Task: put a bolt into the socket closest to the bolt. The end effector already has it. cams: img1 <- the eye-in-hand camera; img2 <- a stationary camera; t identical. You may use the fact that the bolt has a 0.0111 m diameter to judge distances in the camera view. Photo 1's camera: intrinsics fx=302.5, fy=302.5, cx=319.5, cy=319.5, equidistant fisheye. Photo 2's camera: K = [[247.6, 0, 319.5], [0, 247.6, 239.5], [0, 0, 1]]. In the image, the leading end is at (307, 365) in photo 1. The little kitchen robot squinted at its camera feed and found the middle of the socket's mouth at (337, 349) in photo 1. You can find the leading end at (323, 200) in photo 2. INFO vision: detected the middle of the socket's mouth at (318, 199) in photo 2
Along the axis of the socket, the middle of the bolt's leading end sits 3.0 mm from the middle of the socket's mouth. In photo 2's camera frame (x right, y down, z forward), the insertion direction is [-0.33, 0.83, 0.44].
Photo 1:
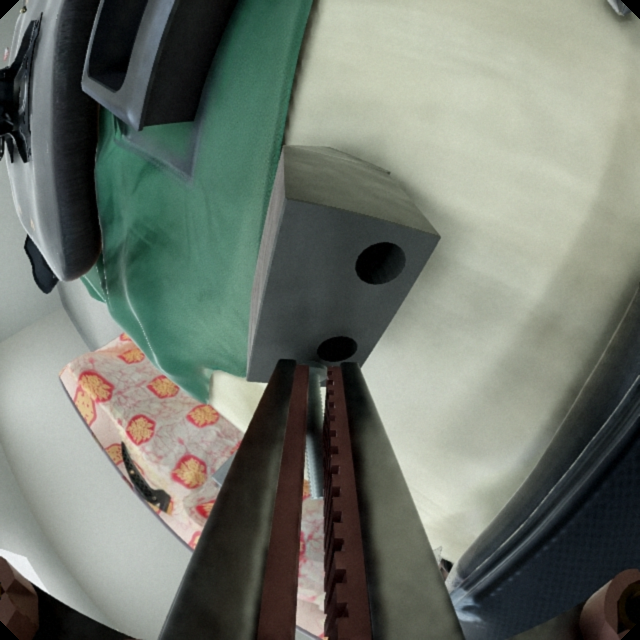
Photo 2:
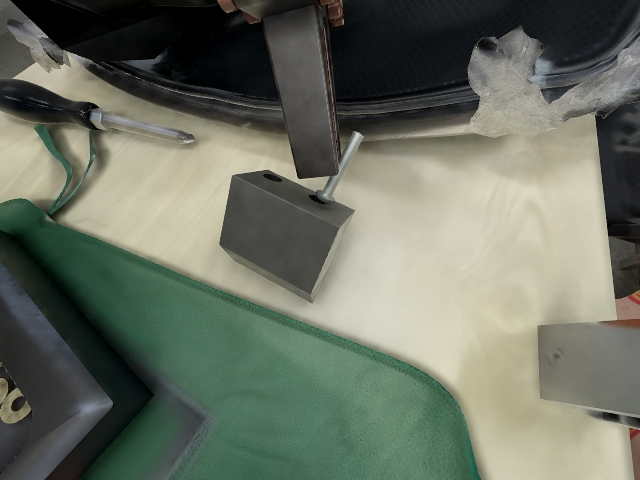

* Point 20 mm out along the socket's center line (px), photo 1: (348, 411)
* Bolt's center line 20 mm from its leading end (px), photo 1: (314, 432)
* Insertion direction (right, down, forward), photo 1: [-0.11, -0.72, 0.68]
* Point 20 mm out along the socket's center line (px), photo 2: (330, 165)
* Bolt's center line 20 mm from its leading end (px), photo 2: (341, 167)
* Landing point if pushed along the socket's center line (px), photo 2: (321, 205)
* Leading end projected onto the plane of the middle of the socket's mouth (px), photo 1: (307, 357)
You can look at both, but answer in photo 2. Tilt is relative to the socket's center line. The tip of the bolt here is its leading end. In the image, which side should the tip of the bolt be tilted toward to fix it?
Right
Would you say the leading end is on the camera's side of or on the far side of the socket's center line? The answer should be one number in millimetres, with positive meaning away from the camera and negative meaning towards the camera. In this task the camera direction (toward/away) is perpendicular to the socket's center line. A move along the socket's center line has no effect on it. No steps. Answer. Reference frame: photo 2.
-8.9
